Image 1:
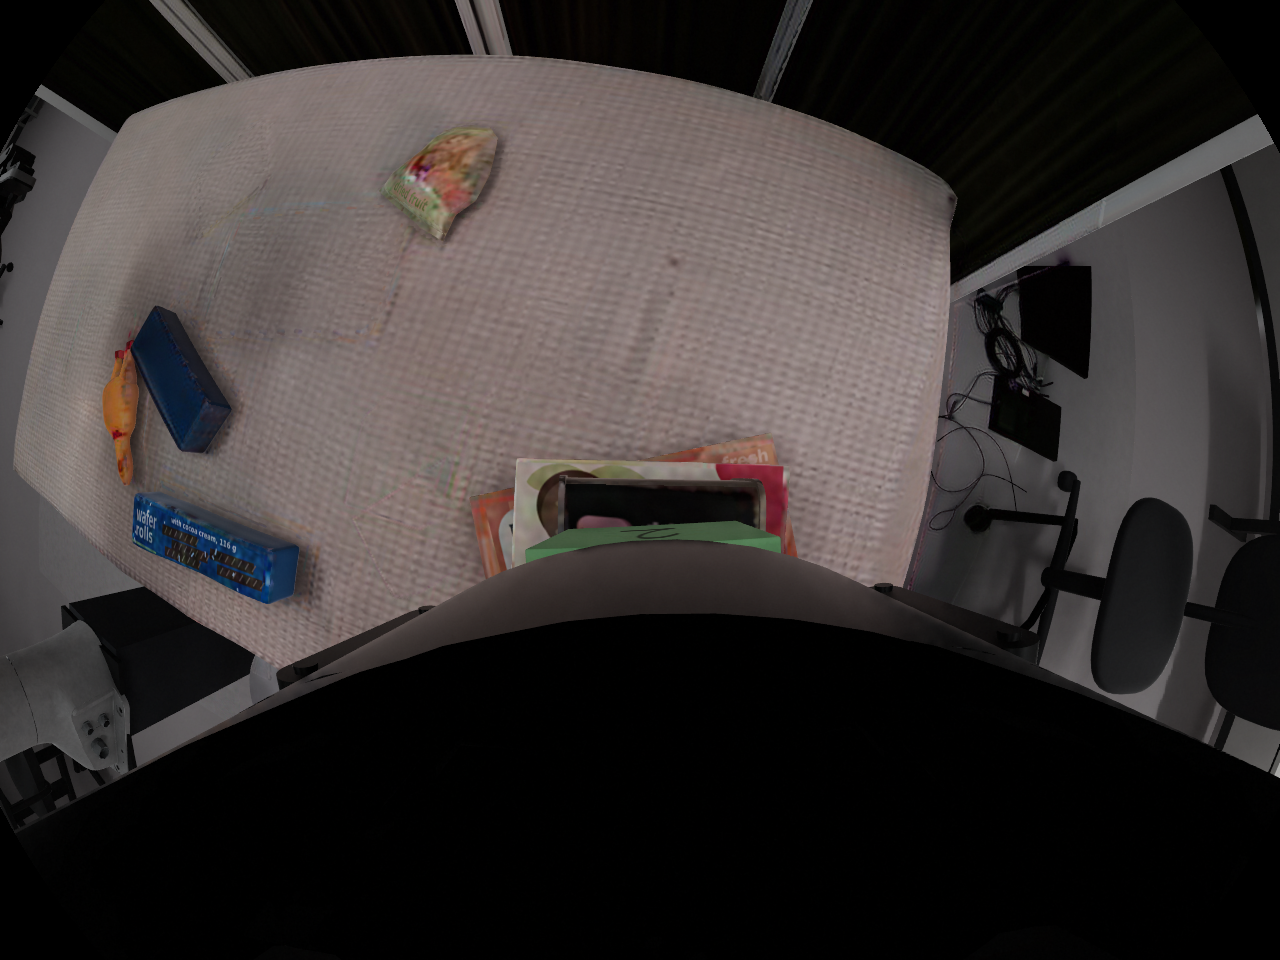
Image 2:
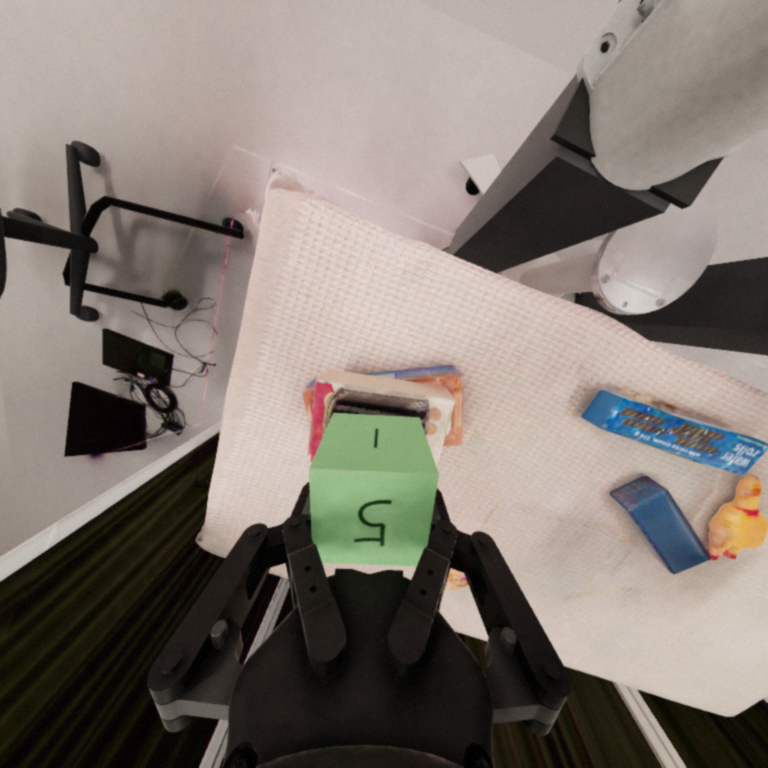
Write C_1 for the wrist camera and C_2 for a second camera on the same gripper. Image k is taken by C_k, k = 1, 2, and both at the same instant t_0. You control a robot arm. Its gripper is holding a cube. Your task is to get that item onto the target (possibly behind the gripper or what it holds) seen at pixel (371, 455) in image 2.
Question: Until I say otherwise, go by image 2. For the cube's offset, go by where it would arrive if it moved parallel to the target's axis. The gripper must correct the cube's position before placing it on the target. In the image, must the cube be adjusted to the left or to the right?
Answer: To the left
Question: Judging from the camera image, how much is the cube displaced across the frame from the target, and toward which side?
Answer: 2 mm toward the right
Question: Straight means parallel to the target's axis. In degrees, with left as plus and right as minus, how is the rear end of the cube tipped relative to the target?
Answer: -3.3°
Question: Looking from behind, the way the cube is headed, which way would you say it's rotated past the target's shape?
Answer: Counterclockwise.
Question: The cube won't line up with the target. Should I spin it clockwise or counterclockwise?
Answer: Spin it 3.8° clockwise.
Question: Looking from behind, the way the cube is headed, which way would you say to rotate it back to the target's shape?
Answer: Clockwise.
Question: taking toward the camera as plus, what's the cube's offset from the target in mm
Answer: +9 mm
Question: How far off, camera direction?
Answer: 9 mm too close to the camera.
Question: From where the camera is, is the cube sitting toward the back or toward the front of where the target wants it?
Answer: front
